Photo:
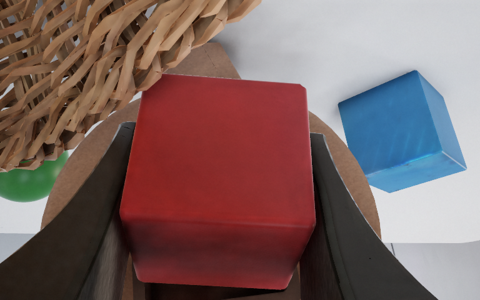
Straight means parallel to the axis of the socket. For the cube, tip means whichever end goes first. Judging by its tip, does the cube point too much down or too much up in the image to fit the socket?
down

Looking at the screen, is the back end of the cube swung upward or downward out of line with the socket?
upward

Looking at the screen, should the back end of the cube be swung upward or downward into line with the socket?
downward

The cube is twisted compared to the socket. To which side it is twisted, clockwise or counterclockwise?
Clockwise

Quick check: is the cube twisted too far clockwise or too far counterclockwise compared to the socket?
clockwise

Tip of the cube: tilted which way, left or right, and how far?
4.4° to the left

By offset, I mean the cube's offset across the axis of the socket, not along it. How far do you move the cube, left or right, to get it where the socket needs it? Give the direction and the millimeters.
2.8 mm left
